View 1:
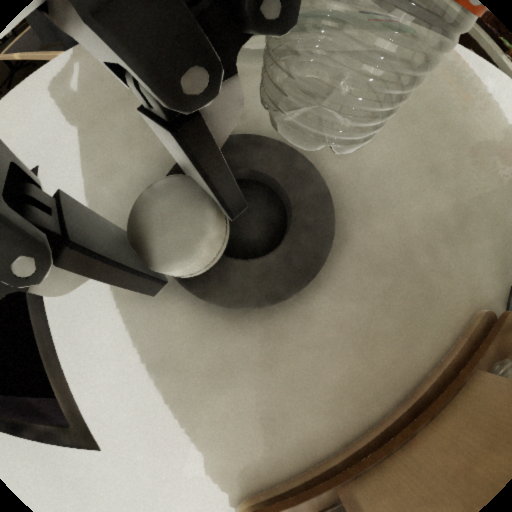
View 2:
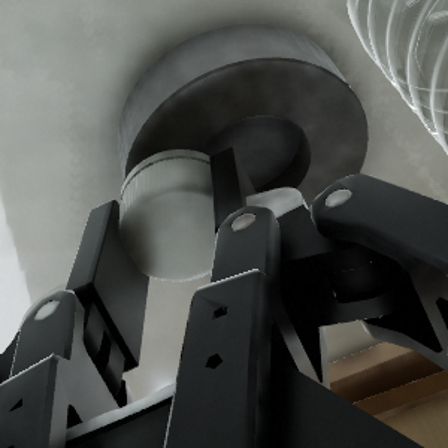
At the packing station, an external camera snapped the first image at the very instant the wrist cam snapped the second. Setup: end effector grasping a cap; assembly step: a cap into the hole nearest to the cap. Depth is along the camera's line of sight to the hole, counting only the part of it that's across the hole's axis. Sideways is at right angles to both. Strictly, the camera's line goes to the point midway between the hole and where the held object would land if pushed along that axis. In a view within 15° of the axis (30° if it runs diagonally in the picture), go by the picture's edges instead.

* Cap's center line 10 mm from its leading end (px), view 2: [179, 223]
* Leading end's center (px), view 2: [178, 198]
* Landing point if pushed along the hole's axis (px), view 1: [189, 235]

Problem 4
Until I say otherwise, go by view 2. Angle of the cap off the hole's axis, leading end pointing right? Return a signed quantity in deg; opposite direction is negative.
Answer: 7
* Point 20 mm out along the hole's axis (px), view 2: [273, 219]
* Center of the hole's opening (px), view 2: [251, 166]
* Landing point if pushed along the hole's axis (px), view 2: [174, 183]
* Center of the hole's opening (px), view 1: [244, 211]
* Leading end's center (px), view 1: [186, 232]
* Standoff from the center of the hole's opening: 6 mm
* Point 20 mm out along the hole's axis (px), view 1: [246, 190]
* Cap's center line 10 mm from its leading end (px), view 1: [173, 223]

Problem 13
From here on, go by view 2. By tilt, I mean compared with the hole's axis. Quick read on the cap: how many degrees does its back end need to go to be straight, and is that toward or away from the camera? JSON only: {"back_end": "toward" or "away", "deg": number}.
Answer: {"back_end": "away", "deg": 9}

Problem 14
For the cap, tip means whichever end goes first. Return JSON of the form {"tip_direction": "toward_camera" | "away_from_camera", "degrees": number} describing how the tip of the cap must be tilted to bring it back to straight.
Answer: {"tip_direction": "toward_camera", "degrees": 9}

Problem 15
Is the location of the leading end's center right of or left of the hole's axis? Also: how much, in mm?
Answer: Left, 22 mm

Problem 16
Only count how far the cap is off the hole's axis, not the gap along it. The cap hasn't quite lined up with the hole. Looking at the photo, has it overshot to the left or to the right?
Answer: It has overshot to the left.

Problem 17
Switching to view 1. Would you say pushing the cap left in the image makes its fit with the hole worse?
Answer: Yes
